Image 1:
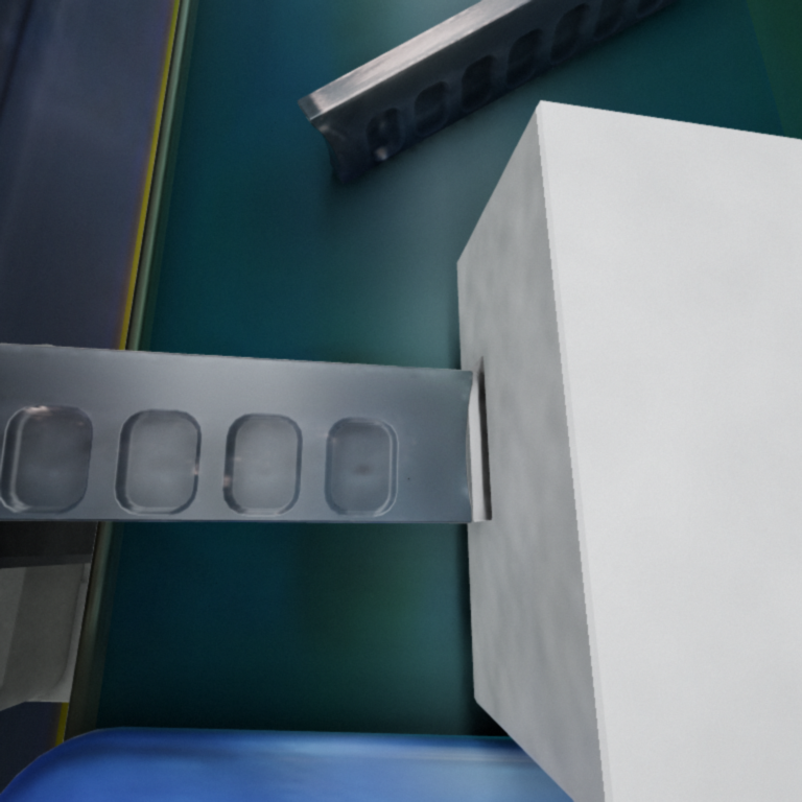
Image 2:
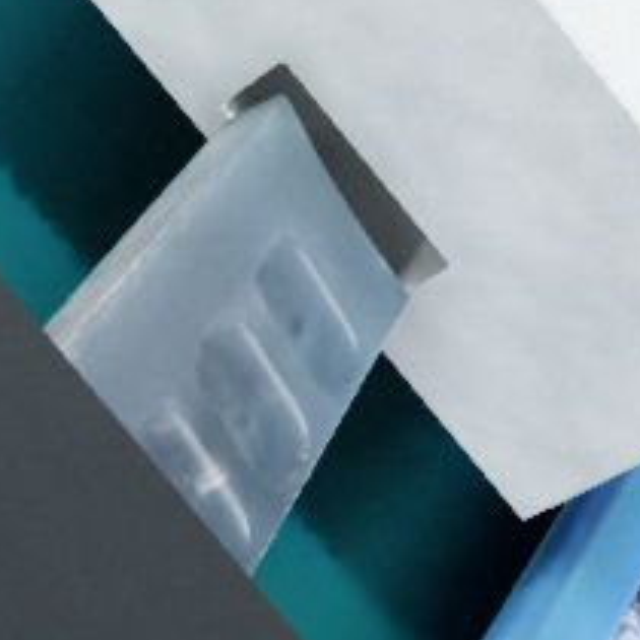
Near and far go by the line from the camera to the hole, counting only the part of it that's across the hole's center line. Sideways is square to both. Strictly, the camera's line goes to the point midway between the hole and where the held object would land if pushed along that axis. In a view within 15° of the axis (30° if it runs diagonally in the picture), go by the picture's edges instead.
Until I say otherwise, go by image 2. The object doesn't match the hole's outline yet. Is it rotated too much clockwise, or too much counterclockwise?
It's rotated too much clockwise.

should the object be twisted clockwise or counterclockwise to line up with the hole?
counterclockwise

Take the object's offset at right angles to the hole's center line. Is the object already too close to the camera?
No

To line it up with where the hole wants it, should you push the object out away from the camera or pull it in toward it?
Pull in
